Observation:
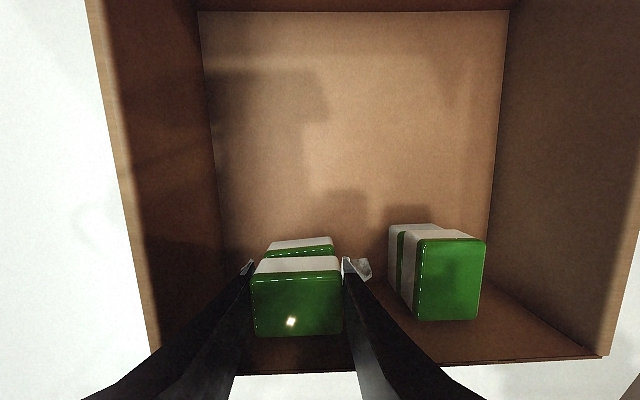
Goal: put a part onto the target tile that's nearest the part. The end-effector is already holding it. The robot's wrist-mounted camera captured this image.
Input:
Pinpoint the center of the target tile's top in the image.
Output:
x=301, y=276
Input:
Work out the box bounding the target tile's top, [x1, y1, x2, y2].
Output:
[262, 247, 338, 303]
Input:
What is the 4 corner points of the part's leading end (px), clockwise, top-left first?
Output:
x=261, y=257, x=337, y=254, x=338, y=303, x=266, y=306
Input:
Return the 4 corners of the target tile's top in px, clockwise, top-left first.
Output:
x=262, y=254, x=334, y=247, x=338, y=296, x=269, y=303
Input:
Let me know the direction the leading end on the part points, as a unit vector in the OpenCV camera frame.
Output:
[-0.02, -0.20, 0.98]
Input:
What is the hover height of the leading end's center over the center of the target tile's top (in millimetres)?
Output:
5.7 mm
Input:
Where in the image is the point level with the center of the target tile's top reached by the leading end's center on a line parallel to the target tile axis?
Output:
x=301, y=275
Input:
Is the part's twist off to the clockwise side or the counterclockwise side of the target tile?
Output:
clockwise
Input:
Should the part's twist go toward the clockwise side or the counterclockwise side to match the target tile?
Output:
counterclockwise
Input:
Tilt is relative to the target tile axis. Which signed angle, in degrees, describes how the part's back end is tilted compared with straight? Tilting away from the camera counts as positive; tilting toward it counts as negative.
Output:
+2.6°
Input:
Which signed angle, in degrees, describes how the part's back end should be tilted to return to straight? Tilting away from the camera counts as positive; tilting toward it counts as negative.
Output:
-2.6°
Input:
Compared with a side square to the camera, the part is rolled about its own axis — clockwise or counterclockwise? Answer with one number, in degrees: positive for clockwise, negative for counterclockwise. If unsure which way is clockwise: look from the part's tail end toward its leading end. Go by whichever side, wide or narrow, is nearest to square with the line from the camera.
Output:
-9.2
